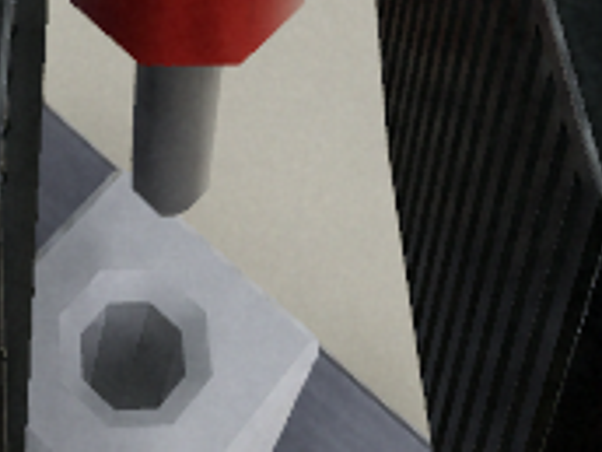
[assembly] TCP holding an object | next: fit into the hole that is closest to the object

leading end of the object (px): (167, 203)
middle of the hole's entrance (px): (134, 345)
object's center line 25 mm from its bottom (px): (180, 36)
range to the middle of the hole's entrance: 15.0 cm
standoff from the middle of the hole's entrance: 17.9 mm
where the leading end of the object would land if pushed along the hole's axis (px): (143, 294)
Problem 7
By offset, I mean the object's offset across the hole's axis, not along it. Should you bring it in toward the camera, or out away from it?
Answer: In toward the camera
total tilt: 4.7°
